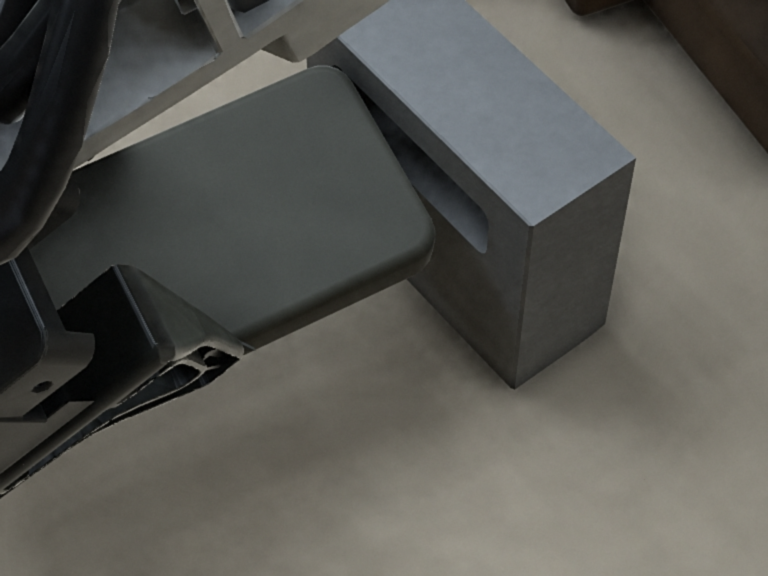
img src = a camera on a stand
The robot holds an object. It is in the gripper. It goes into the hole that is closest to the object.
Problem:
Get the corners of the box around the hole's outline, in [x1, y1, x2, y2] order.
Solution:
[331, 65, 488, 253]
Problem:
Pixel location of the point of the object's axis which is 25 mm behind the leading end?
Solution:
[293, 201]
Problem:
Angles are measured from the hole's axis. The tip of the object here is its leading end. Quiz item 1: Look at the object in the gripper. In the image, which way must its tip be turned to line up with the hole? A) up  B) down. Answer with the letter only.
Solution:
A
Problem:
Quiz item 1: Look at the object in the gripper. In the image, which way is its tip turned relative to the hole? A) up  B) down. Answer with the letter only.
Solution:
B
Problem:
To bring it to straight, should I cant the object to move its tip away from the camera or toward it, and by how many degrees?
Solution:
Tip away from the camera, 8°
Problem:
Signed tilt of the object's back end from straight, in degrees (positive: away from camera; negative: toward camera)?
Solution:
+8°
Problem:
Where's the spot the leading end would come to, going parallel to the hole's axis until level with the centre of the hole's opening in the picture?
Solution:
[404, 148]
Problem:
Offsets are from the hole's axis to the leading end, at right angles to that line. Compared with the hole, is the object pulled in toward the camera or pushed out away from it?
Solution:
Pulled in
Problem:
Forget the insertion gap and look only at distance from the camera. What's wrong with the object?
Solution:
Too close to the camera.
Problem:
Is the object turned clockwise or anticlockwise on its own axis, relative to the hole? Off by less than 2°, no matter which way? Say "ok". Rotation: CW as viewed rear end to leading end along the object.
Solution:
Clockwise
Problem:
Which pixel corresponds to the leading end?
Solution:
[390, 157]
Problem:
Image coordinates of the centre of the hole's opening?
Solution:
[407, 157]
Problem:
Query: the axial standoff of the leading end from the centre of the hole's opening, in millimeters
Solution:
3.9
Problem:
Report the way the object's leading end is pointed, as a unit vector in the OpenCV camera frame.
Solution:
[0.88, -0.41, 0.22]
